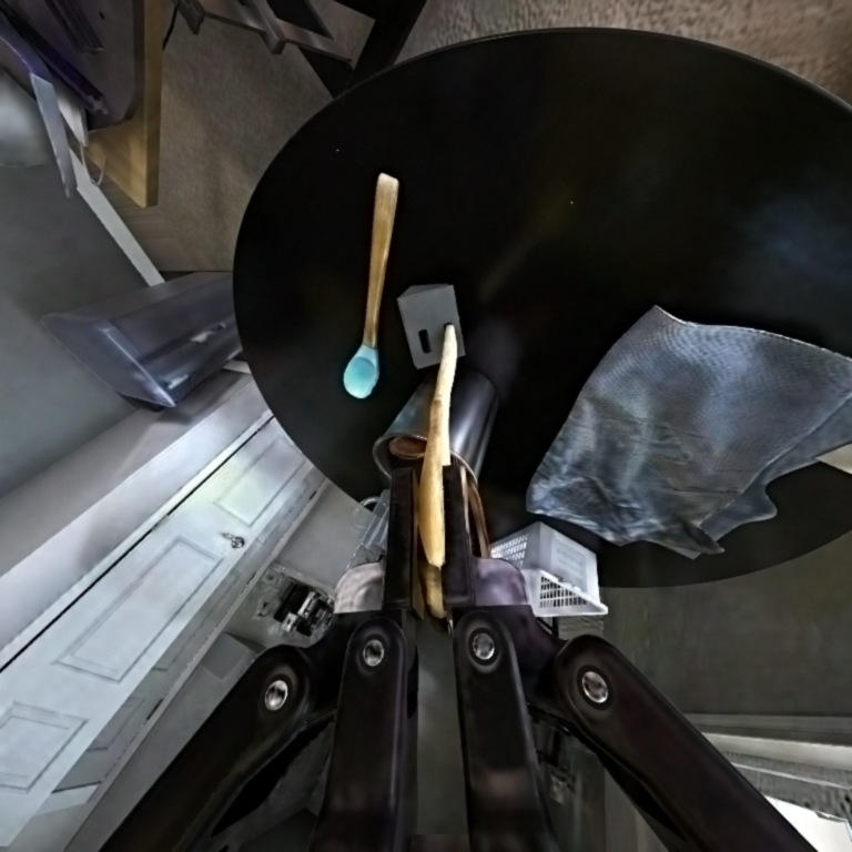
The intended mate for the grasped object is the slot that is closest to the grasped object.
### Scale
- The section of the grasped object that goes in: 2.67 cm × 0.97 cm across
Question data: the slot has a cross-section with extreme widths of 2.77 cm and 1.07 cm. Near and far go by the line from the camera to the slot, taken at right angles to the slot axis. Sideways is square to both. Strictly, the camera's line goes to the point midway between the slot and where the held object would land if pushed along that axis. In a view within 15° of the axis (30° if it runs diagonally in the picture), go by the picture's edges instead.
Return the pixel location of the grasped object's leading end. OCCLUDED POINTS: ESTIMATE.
(451, 336)

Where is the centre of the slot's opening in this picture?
(450, 334)

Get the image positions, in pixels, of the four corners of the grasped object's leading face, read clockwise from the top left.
(445, 325), (452, 323), (457, 346), (450, 347)

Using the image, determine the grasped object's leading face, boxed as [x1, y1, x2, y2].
[445, 323, 457, 347]

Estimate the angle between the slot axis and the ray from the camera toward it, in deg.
16°

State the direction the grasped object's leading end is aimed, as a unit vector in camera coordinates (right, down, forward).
[0.10, -0.51, 0.85]

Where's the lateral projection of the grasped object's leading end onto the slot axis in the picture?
(451, 335)

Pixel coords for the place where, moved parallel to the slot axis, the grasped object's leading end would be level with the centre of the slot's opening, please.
(449, 335)

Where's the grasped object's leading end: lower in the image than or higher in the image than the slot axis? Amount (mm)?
0 mm

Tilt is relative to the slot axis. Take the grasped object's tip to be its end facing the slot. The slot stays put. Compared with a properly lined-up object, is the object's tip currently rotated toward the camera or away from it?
The tip is rotated 11° away from the camera.

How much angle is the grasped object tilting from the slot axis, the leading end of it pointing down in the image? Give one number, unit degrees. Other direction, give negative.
-12
